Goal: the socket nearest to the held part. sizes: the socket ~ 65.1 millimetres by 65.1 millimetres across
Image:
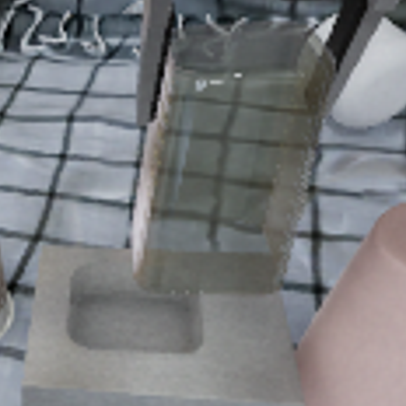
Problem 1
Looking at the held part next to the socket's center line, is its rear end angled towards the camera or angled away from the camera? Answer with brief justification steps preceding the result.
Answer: If it were straight, the held part would be seen about 53° from end-on
It's seen about 58° from end-on
Its rear end leans 58 - 53 = 5° away from the camera, so its leading end points towards the camera
Answer: away

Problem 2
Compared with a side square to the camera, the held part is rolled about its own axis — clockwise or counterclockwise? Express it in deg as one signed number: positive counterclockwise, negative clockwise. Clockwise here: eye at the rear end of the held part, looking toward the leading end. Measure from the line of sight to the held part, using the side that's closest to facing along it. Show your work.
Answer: Across its leading end, its midline runs from [132, 254] to [274, 255]
Square to the camera, that would run from [133, 247] to [276, 263]
So it's rolled about 12° counterclockwise
Answer: 12

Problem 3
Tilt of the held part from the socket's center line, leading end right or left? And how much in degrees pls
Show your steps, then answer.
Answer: Leading end at [202, 255]
50 mm back along its center line: [223, 152]
If it were straight, that would be at [226, 158]
The difference has a component of 4.3 px left
At about 2.56 px/mm, that's 4.3 / 2.56 = 1.7 mm
Its rear end leans asin(1.7 / 50) = 2° that way, so its leading end points right
Answer: 2 degrees right

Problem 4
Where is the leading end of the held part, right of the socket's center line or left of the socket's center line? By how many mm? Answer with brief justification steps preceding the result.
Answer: Leading end at [202, 255], socket at [134, 305]
Gap along the axis ≈ 29.1 mm
Pushed straight in, it lands at [190, 301]
Its miss has a component of 54.5 px right
Scale that way ≈ 2.06 px/mm
Offset = 54.5 / 2.06 = 26.5 mm
Answer: 26.5 mm right

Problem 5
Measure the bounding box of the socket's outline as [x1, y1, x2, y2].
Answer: [65, 262, 206, 356]

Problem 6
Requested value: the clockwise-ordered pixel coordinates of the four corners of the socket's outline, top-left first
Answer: [72, 262], [197, 266], [206, 356], [65, 347]

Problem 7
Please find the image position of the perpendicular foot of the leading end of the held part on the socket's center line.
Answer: [141, 259]
